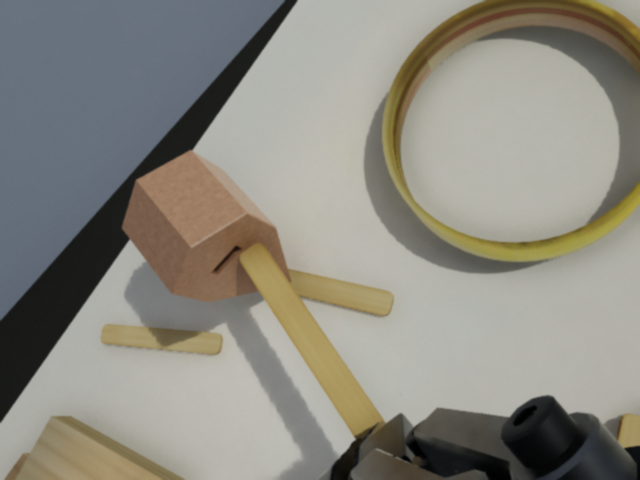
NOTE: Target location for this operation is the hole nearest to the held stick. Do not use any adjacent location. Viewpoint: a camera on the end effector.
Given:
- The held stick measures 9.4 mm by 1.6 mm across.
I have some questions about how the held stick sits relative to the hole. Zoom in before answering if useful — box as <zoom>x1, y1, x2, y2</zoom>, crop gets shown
<zoom>190, 200, 350, 360</zoom>
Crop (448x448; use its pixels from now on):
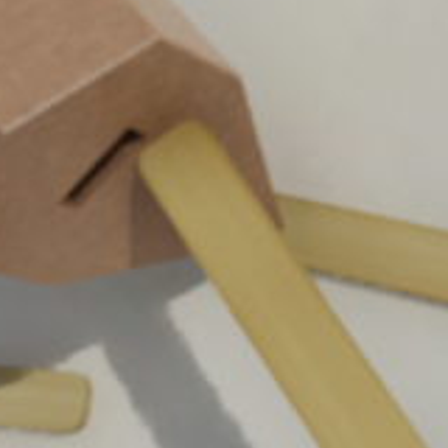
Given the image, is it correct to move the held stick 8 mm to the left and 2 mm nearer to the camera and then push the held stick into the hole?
No. Swing the held stick's back end 6° to the right, pivoting on its leading end. Roll it 13° anticlockwise, as seen from its back end. Then make that move, and guide it straight in.
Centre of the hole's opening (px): (102, 169)
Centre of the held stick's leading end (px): (165, 137)
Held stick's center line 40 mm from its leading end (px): (346, 407)
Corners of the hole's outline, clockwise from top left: (128, 127), (146, 135), (78, 210), (58, 203)
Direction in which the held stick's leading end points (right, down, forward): [-0.54, -0.72, 0.44]
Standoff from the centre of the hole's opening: 1 mm
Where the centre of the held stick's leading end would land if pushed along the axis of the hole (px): (161, 133)
